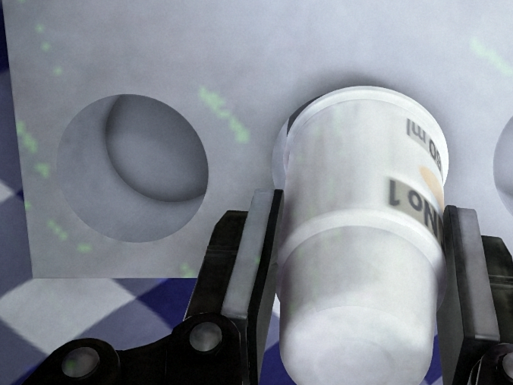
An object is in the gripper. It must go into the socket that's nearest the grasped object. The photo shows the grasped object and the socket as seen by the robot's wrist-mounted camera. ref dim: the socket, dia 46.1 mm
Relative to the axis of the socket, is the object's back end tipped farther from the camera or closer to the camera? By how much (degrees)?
farther, 16 degrees

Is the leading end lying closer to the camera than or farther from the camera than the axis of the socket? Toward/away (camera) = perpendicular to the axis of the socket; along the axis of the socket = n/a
closer
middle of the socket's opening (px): [349, 167]
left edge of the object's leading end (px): [284, 153]
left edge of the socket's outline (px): [271, 163]
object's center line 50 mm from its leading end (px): [358, 284]
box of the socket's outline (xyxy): [271, 90, 427, 241]
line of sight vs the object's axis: 32 degrees
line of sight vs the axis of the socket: 16 degrees
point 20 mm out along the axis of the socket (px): [347, 188]
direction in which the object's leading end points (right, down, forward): [0.06, -0.44, 0.89]
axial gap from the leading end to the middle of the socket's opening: 9.8 mm
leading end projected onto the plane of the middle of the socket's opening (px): [365, 149]
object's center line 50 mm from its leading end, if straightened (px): [365, 223]
